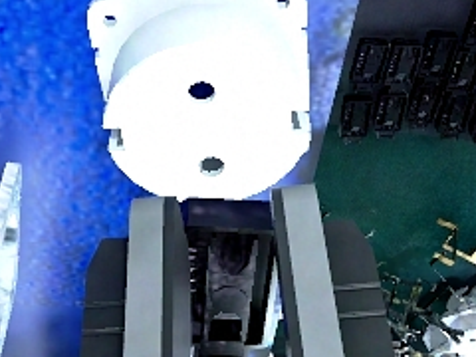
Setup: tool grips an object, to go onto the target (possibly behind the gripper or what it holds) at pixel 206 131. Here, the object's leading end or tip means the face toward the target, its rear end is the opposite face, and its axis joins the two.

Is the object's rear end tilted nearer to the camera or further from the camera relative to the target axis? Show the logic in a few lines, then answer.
Leading end at [223, 270]
10 mm back along its center line: [224, 311]
If it were straight, that would be at [225, 315]
The difference has a component of 3.1 px nearer to the camera
At about 3.68 px/mm, that's 3.1 / 3.68 = 0.8 mm
Its rear end leans asin(0.8 / 10) = 5° that way, so its leading end points further from the camera
Answer: nearer
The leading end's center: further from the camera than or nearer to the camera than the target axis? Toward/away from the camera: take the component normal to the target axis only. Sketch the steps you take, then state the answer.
Leading end at [223, 270], target at [206, 131]
Gap along the axis ≈ 25.9 mm
Pushed straight on, it lands at [218, 173]
Its miss has a component of 42.8 px further from the camera
Scale that way ≈ 3.7 px/mm
Offset = 42.8 / 3.7 = 11.6 mm
Answer: further
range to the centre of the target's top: 15.6 cm
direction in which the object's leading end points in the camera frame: [0.04, -0.54, 0.84]
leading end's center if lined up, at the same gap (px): [210, 226]
